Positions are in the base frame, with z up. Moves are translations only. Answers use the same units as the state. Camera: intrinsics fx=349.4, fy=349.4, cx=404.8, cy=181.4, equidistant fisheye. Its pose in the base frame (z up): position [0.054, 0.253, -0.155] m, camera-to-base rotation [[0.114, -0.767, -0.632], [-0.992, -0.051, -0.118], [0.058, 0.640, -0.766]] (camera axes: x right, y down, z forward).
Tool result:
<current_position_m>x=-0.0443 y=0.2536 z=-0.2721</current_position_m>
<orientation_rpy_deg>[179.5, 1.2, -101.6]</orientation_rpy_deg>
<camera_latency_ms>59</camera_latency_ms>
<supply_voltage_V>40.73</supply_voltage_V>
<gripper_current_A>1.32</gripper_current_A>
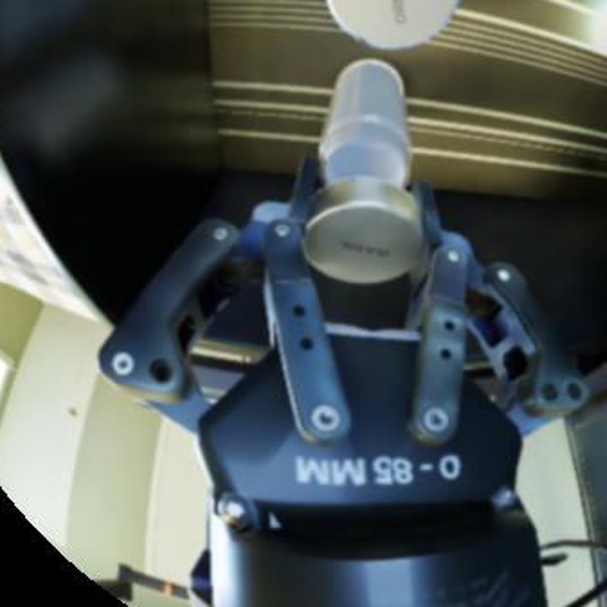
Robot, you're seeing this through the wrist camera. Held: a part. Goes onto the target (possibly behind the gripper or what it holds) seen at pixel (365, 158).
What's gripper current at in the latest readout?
1.32 A

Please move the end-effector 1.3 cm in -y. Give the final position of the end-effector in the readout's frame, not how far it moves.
x=-0.0443 y=0.2406 z=-0.2721
